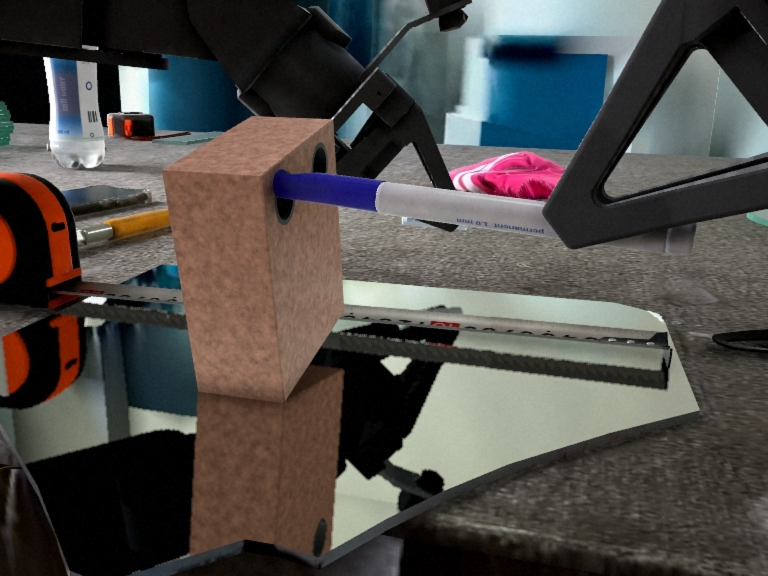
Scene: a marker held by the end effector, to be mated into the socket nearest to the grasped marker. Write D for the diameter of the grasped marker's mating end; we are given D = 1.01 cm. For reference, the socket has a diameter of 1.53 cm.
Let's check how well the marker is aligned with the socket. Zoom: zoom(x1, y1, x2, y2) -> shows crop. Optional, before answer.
zoom(230, 120, 380, 270)
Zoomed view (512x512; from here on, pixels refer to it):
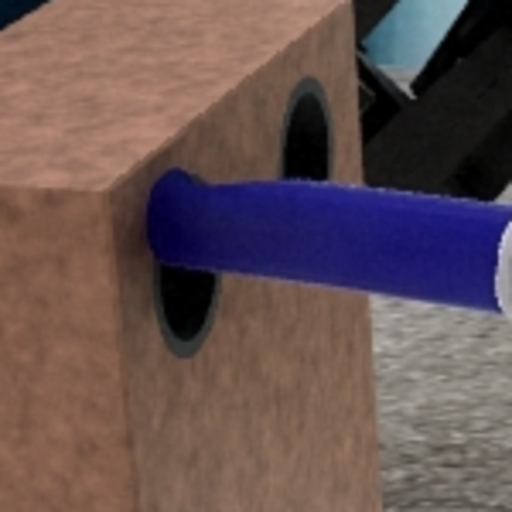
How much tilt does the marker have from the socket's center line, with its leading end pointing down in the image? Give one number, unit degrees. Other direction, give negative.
-3
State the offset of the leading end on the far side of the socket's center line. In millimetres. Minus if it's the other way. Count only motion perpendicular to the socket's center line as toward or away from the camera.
-7.4
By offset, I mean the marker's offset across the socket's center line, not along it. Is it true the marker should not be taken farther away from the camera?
No
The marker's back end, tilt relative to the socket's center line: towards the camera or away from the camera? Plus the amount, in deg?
8° towards
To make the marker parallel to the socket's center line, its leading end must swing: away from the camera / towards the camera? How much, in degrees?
8° towards
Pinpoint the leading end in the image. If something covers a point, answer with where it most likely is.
(172, 214)
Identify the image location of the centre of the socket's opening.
(189, 267)
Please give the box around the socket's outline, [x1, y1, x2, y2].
[159, 192, 216, 341]
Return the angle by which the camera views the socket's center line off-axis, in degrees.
68
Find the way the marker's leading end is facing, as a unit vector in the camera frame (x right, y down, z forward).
[-0.91, -0.16, 0.37]
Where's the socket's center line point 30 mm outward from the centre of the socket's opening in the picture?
(467, 286)
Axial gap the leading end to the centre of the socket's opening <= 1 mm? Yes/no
yes
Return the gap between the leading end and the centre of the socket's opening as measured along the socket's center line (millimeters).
0.9
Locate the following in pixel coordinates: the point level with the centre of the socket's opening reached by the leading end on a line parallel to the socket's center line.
(164, 214)
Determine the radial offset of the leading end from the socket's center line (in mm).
9.0
